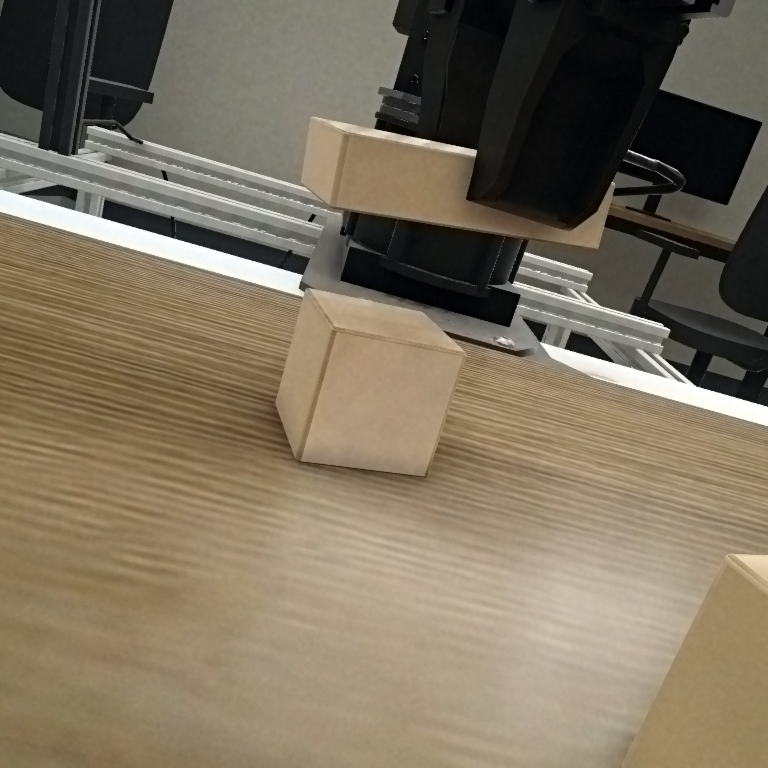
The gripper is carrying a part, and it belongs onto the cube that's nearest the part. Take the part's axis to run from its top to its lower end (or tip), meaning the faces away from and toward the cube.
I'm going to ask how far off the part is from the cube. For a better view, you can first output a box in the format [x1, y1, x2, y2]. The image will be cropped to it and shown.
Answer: [240, 0, 710, 470]
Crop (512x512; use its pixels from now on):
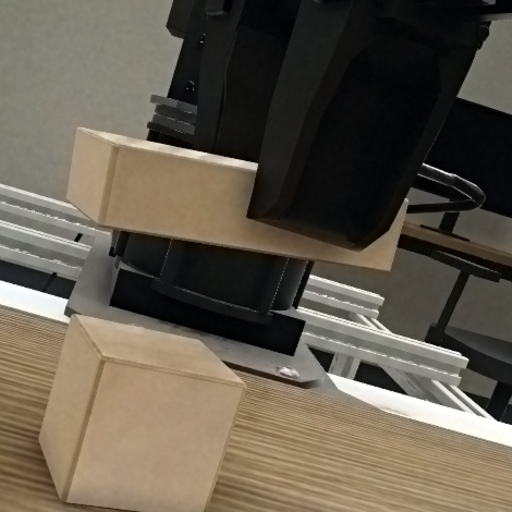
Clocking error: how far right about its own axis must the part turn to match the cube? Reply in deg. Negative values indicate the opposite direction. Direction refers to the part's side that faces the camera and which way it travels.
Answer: -1
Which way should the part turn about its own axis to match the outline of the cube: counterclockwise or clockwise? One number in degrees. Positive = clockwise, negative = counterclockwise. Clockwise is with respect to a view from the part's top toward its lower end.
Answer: 1
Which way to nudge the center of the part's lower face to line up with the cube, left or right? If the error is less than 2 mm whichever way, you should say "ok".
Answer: left
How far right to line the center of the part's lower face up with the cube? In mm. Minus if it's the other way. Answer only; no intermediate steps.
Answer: -7.3
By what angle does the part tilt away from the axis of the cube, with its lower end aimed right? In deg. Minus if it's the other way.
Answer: 5
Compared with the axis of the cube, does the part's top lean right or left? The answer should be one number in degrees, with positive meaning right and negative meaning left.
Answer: -5
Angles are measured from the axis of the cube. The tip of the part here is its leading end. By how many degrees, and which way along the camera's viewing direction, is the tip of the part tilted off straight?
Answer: 2° away from the camera
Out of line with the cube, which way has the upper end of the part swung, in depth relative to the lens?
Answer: Toward the lens
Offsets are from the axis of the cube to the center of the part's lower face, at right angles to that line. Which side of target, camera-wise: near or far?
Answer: Far.
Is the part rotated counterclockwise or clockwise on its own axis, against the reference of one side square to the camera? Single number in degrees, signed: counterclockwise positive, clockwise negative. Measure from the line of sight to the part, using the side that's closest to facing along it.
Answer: 24
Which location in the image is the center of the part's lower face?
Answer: x=227, y=236
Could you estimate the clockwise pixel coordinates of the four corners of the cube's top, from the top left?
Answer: x=69, y=311, x=201, y=339, x=251, y=386, x=99, y=356
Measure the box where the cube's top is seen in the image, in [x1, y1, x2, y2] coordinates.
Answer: [69, 311, 251, 386]
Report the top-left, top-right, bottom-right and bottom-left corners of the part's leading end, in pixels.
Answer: x=64, y=200, x=325, y=244, x=393, y=274, x=98, y=227
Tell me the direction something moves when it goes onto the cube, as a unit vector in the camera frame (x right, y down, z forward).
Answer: [-0.28, 0.91, 0.31]
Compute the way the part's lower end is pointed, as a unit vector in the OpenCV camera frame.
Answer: [-0.20, 0.92, 0.34]
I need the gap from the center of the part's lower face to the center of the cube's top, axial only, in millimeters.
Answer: 24.1 mm
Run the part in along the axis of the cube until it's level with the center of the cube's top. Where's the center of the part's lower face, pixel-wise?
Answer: x=192, y=350
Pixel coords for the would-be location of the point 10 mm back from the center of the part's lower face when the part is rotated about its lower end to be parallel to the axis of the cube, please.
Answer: x=243, y=186
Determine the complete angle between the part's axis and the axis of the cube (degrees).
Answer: 5 degrees
